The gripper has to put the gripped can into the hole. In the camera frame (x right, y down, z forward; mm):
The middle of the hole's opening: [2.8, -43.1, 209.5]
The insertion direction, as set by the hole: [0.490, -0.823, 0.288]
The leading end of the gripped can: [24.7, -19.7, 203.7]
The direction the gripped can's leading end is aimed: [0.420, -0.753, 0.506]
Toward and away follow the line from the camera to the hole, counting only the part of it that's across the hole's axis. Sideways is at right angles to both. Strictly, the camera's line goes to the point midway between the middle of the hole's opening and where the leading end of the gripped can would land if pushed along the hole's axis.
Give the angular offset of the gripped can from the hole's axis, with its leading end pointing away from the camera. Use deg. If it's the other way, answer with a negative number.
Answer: 13.7
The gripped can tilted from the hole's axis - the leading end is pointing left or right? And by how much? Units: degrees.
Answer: left, 1.0°
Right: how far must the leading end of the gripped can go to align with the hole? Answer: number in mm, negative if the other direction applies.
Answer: -30.7
